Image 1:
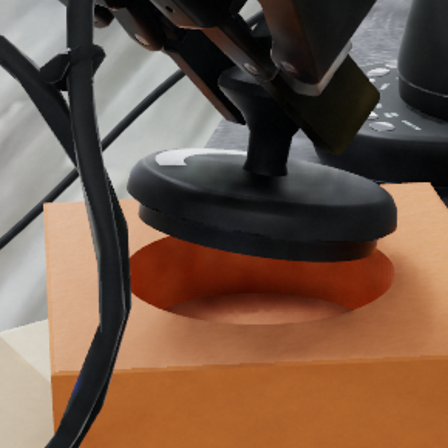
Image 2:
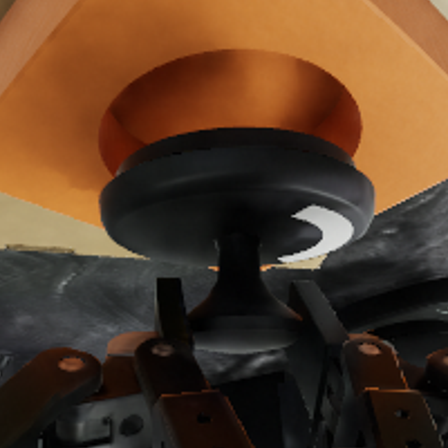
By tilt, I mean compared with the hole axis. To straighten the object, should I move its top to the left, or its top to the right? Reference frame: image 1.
Top to the left
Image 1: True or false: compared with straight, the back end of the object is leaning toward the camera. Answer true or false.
false
